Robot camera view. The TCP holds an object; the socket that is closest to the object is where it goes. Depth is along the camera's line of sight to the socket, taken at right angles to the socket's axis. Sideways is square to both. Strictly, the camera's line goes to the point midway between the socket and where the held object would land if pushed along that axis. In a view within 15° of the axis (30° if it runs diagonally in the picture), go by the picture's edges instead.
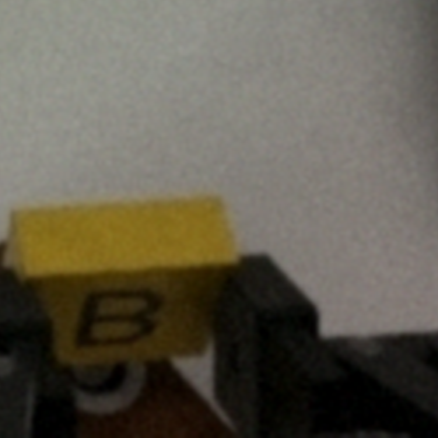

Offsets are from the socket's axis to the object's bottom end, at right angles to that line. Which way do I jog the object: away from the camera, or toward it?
away

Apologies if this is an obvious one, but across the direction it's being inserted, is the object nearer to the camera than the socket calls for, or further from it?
nearer

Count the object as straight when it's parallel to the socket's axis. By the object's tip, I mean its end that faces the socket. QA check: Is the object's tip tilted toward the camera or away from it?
The tip is tilted 4° away from the camera.

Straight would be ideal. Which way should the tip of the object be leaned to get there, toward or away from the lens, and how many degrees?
Toward the lens, 4°
